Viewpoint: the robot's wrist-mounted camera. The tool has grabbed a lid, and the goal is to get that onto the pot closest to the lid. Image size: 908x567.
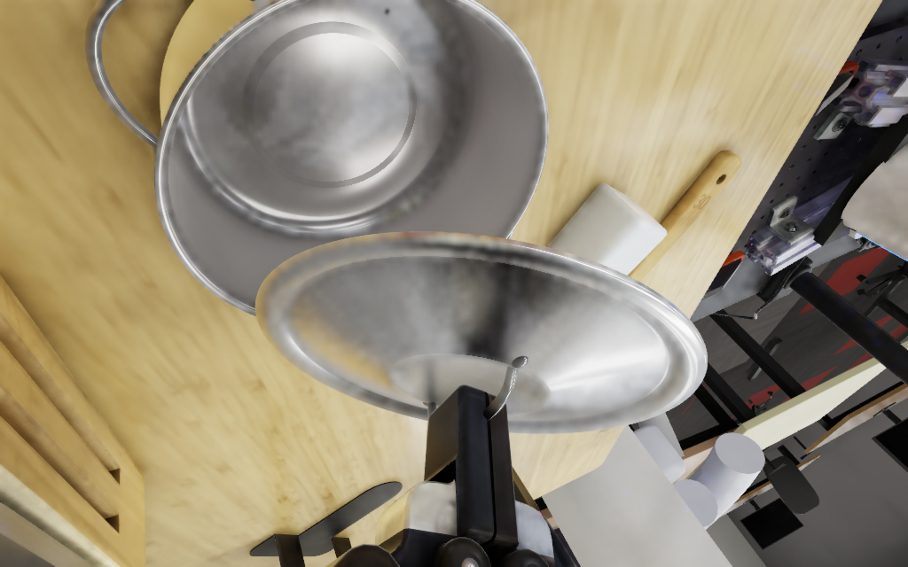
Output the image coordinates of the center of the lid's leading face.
(471,359)
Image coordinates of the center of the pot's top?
(381,197)
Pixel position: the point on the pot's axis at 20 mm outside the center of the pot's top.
(403,237)
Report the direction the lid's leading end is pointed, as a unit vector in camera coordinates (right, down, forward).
[0.15, -0.84, 0.53]
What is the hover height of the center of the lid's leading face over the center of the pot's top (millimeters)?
51 mm
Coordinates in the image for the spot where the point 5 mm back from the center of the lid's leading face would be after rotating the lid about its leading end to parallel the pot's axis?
(479,372)
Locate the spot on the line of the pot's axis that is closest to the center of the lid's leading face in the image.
(446,315)
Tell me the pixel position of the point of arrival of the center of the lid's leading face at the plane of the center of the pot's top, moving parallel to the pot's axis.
(410,247)
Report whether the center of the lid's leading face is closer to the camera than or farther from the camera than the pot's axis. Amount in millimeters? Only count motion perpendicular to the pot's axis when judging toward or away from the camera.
farther, 26 mm
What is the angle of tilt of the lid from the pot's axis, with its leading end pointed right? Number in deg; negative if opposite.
33.8
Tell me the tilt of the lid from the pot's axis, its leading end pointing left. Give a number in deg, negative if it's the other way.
-33.8
